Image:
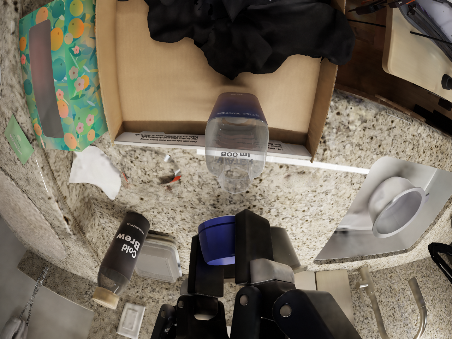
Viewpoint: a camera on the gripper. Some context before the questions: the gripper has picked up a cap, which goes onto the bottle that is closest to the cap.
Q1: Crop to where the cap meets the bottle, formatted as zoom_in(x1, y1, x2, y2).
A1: zoom_in(170, 130, 340, 300)
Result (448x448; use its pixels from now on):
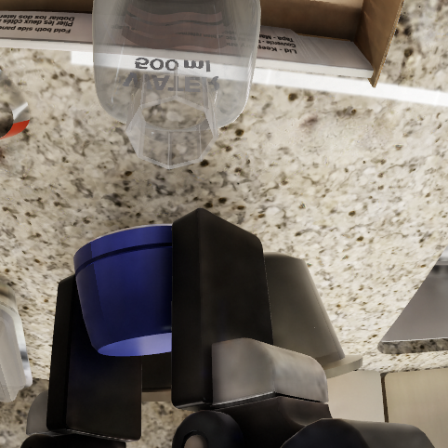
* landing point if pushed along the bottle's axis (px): (152, 135)
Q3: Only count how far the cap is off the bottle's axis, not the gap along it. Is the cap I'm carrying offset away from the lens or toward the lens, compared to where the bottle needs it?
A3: It's offset away from the lens.
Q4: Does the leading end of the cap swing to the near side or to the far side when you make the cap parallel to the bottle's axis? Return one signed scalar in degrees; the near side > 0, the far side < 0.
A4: -20
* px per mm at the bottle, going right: 3.6
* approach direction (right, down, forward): [0.05, -0.56, 0.83]
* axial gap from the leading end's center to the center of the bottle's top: 41.5 mm
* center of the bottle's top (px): (172, 134)
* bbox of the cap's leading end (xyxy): [72, 221, 214, 273]
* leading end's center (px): (143, 250)
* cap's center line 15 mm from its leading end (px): (153, 315)
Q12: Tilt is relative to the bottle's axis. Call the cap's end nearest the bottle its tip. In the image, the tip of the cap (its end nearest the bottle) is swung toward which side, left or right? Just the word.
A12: left
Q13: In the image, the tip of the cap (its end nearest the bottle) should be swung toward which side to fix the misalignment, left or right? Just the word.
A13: right
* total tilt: 23 degrees
